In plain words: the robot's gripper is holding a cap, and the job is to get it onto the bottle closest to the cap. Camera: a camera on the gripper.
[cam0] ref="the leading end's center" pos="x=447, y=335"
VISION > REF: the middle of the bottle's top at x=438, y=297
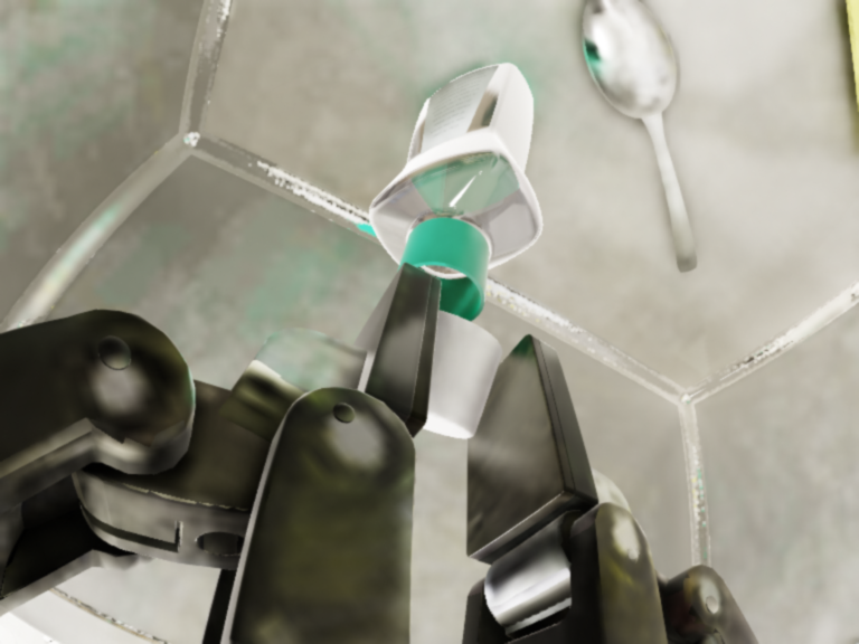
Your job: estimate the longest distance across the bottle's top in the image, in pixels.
93
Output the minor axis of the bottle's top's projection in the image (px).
64
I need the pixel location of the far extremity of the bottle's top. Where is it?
x=433, y=326
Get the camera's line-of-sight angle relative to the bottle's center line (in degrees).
47
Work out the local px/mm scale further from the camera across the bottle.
3.2
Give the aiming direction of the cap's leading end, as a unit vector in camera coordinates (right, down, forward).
[0.34, -0.87, 0.35]
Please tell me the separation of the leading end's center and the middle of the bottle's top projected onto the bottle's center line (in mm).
9.5
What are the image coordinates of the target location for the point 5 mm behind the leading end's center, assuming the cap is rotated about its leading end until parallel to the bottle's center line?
x=443, y=355
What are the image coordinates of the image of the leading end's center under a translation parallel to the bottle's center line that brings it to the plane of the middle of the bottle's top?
x=453, y=301
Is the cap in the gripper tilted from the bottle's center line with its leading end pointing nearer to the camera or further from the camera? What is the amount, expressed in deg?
19 degrees nearer
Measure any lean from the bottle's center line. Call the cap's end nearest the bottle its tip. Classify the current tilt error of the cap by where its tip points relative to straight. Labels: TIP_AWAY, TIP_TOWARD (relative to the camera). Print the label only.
TIP_TOWARD
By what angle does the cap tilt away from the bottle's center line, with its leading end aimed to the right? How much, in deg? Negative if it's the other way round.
9
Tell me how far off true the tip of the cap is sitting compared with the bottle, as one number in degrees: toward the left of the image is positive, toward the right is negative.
-9°
